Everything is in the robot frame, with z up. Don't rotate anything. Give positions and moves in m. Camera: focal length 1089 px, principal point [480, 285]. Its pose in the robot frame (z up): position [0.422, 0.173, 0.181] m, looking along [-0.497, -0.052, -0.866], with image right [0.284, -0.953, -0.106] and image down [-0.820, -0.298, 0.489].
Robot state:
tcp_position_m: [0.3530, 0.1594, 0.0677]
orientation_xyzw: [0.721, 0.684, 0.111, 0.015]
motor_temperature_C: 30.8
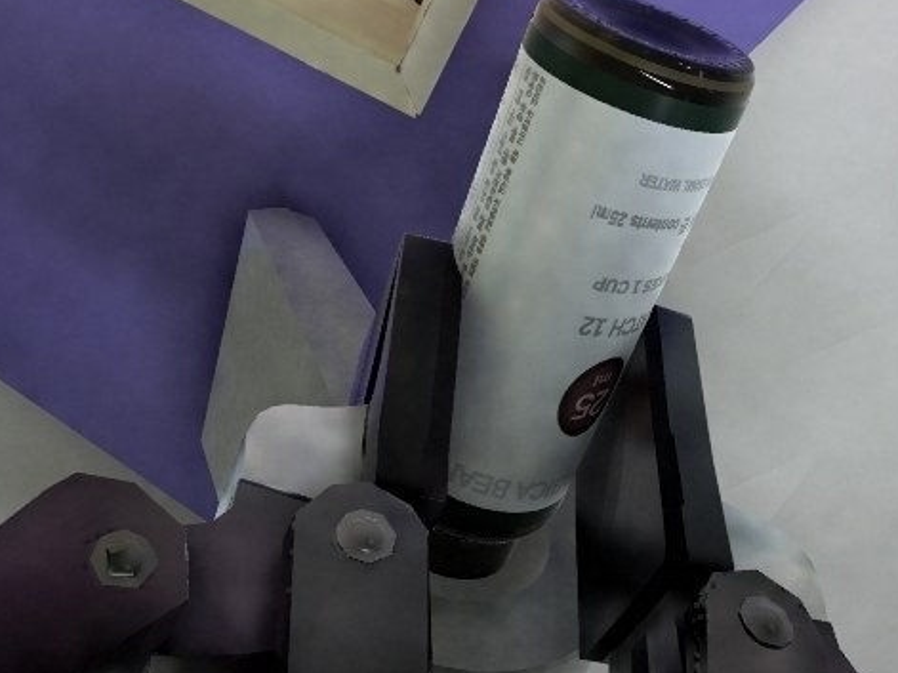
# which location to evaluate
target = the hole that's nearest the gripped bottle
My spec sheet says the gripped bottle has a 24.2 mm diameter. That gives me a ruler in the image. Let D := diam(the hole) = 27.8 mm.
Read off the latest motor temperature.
30.8 C
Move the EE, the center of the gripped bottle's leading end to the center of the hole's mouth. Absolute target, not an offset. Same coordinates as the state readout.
[0.3523, 0.1590, 0.0651]
